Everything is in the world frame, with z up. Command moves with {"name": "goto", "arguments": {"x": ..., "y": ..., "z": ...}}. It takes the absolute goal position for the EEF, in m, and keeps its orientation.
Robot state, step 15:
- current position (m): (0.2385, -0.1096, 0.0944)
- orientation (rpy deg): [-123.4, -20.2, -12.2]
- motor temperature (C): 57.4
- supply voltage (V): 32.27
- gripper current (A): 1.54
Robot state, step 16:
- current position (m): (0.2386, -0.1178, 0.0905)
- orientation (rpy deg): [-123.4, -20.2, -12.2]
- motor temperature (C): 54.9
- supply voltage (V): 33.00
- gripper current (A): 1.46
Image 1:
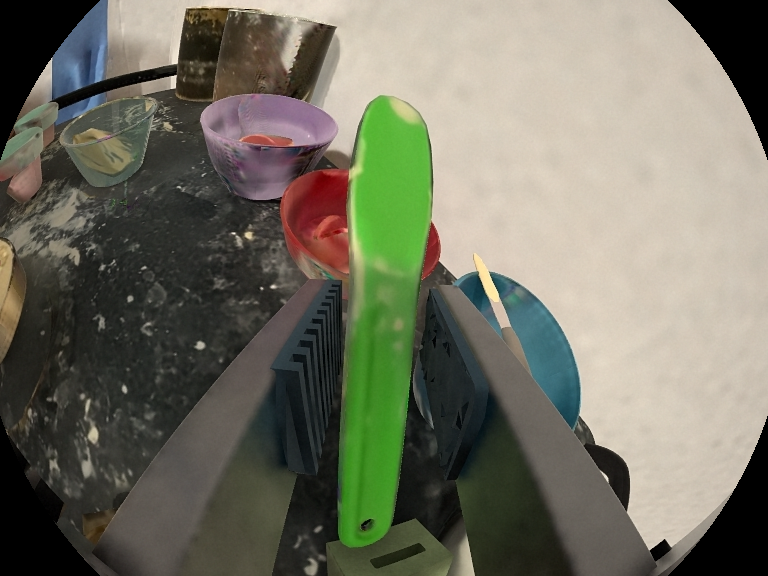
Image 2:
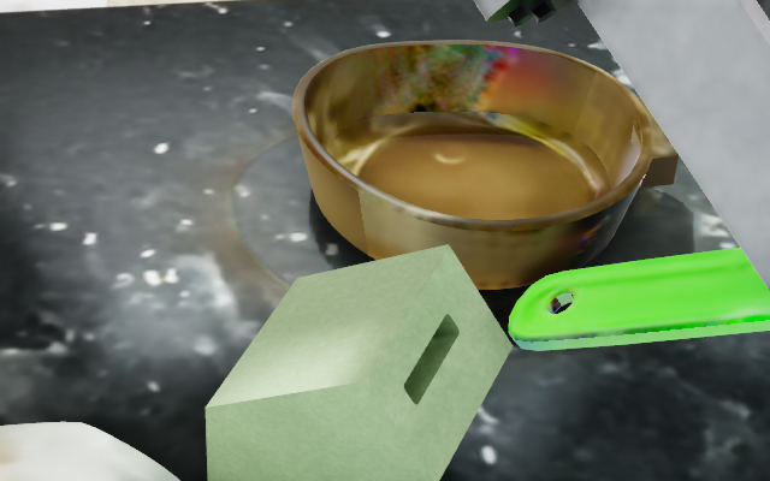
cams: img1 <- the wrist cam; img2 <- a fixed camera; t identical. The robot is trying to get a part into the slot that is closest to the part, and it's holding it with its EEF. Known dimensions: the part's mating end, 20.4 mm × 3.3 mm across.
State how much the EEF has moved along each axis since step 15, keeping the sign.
(0.0001, -0.0082, -0.0039)
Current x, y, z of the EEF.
(0.2386, -0.1178, 0.0905)
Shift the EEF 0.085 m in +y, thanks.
{"name": "goto", "arguments": {"x": 0.2386, "y": -0.0328, "z": 0.0905}}
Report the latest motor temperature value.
54.9 C
